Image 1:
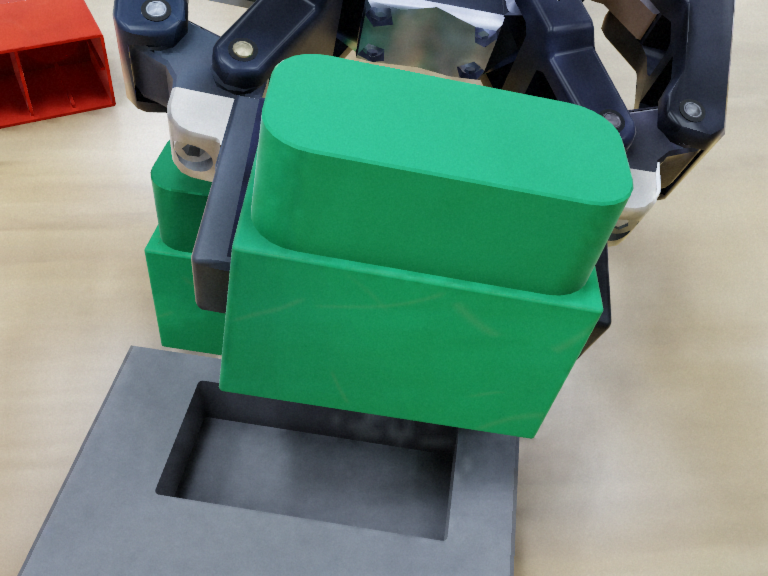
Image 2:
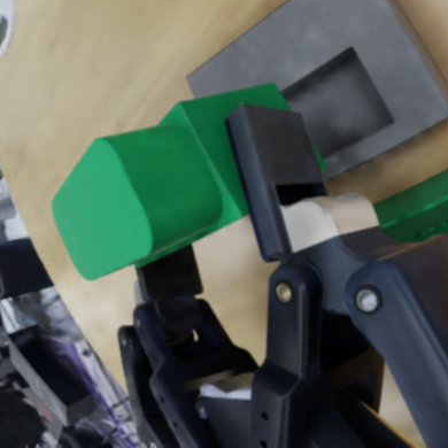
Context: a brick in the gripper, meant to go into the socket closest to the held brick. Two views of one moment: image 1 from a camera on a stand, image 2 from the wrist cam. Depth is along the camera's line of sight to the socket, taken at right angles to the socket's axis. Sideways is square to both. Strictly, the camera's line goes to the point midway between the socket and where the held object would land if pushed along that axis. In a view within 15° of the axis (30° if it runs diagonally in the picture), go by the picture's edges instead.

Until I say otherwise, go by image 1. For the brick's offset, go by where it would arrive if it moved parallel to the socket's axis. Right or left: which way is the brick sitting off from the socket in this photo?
right
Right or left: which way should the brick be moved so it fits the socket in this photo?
left
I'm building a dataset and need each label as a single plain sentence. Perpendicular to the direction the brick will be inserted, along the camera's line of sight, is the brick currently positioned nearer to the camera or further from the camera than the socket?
It is positioned further from the camera.
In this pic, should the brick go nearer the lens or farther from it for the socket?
Nearer
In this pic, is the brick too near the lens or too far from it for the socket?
Too far
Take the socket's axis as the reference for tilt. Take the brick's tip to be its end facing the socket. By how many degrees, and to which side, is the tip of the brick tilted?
7.8° to the left
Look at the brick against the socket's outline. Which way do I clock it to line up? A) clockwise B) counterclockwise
A
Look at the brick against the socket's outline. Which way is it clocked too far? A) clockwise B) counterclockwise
B
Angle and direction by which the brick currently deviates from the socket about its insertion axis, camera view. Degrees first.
6.1° counterclockwise
